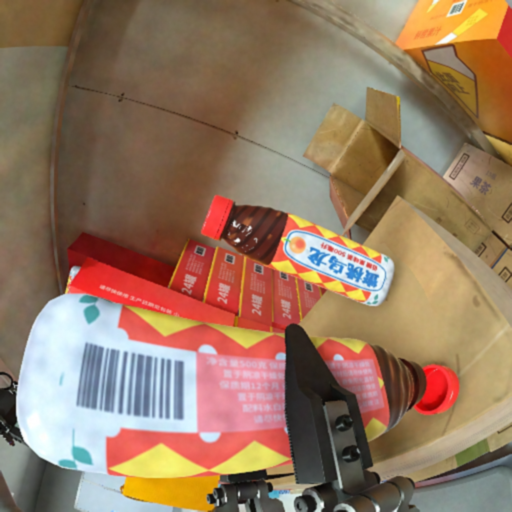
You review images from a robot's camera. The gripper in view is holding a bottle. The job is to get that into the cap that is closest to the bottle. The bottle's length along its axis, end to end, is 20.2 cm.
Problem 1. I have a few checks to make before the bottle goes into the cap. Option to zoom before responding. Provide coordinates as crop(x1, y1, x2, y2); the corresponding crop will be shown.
crop(232, 220, 512, 500)
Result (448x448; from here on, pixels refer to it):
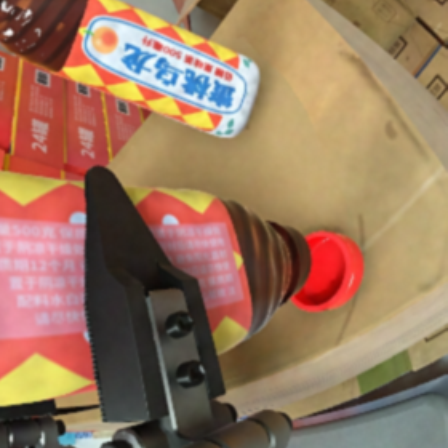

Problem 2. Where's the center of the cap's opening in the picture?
(315, 271)

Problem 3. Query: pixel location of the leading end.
(278, 262)

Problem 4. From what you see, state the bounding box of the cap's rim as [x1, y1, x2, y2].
[288, 236, 345, 305]

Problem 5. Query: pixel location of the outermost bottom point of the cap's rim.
(309, 306)

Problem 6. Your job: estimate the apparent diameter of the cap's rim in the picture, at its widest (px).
71 px

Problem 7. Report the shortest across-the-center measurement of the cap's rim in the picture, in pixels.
55 px

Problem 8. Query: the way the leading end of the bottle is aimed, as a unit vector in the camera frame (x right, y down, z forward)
[0.89, 0.22, 0.39]

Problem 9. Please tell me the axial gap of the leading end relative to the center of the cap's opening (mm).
31.8 mm

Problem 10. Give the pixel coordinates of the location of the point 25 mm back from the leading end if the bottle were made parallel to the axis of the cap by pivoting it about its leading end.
(241, 259)

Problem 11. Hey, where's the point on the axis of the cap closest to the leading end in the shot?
(278, 269)

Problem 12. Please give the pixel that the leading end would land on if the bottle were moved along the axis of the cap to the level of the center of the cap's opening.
(316, 265)

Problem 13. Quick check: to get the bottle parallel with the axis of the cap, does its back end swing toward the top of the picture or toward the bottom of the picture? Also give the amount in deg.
up, 10°

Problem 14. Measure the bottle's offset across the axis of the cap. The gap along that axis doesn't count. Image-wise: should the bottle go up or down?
Down

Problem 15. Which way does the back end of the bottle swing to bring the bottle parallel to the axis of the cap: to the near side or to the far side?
far side

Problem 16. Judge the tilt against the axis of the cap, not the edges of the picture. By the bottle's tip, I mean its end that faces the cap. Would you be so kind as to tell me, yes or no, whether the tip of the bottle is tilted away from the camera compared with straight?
Yes

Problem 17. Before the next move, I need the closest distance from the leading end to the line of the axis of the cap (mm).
2.9 mm
